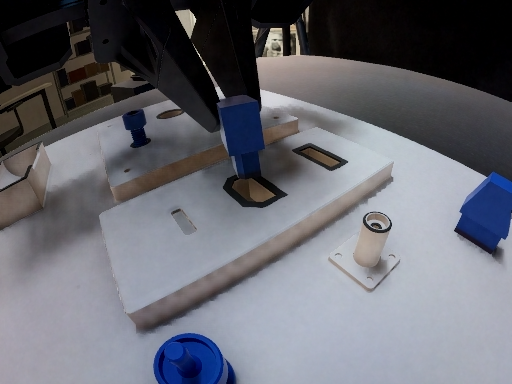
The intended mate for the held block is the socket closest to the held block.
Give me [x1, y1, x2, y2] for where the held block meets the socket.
[200, 60, 370, 230]
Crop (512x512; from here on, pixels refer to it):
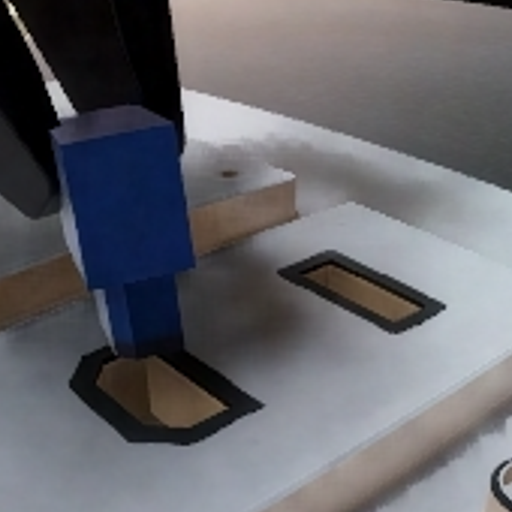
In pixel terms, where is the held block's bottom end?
(138, 330)
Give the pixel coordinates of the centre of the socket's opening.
(152, 386)
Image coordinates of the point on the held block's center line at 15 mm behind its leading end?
(118, 216)
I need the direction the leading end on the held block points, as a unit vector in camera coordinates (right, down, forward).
[0.14, 0.86, 0.48]
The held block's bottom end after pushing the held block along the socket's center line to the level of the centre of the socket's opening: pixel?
(140, 353)
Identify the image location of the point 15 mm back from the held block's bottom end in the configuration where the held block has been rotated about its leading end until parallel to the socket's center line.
(127, 220)
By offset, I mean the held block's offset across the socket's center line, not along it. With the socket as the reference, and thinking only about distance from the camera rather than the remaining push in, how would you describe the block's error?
Further from the camera than the target
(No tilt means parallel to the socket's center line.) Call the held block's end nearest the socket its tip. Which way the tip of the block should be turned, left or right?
It should be turned to the left.
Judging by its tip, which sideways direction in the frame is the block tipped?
Right
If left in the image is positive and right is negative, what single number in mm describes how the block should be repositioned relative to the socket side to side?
-1 mm
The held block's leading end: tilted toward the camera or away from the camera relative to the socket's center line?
toward
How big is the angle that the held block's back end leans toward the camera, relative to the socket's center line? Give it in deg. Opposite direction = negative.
-7
